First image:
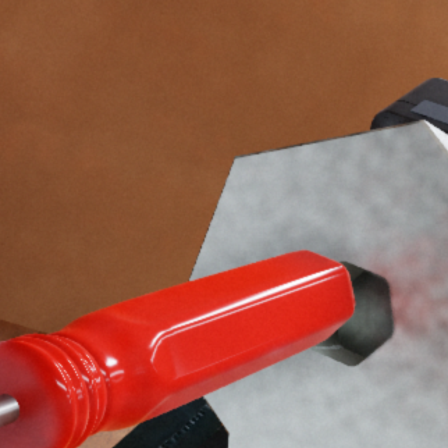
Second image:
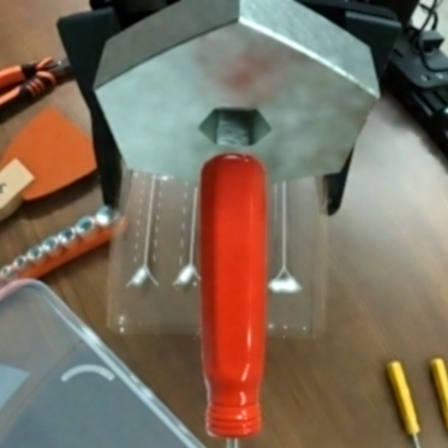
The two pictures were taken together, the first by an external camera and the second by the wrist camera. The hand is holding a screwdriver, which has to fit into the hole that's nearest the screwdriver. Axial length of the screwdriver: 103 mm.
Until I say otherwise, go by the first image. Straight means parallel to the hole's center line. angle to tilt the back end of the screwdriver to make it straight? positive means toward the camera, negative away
+3°

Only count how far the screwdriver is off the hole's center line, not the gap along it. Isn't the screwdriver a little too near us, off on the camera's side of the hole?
Yes

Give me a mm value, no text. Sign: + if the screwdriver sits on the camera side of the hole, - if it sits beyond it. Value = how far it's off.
1

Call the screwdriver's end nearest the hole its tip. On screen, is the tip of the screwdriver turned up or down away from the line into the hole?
up

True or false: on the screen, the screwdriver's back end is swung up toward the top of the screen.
False

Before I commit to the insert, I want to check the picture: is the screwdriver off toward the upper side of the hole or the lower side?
It's off toward the upper side in the picture.
